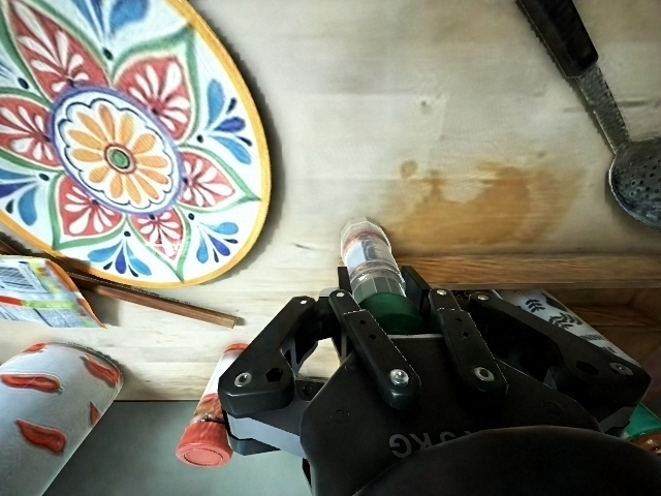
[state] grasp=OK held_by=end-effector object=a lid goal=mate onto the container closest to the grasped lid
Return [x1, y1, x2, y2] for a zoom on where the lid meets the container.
[340, 270, 450, 380]
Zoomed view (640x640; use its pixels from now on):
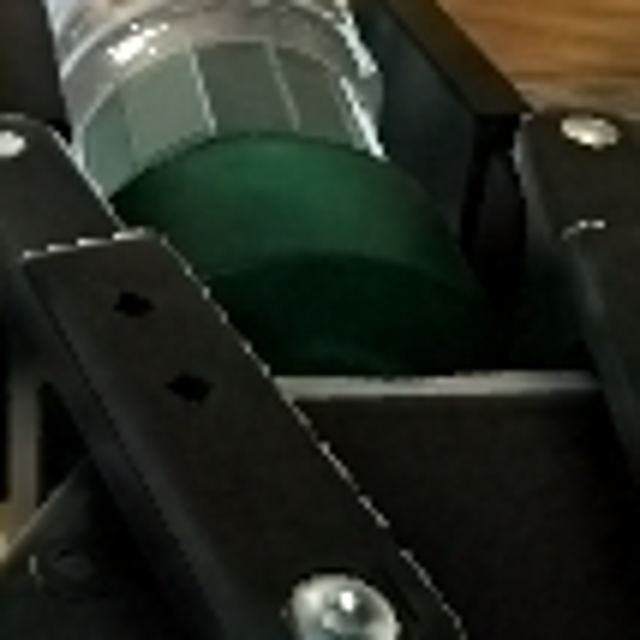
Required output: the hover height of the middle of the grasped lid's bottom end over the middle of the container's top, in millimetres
7.5 mm
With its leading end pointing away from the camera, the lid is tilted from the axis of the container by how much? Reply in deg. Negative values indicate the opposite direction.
-1
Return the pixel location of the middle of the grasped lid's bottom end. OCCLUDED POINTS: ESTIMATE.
(255, 281)
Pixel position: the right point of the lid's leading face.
(450, 238)
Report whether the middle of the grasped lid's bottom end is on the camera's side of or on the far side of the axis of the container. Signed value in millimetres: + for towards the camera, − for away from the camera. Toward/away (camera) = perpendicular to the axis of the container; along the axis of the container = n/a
+2.3
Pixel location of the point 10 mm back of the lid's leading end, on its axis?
(276, 360)
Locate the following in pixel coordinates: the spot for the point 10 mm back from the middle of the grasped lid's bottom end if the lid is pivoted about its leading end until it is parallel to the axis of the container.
(277, 359)
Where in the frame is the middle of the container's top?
(246, 244)
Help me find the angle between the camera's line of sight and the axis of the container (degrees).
46 degrees
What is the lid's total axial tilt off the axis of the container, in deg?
1 degree
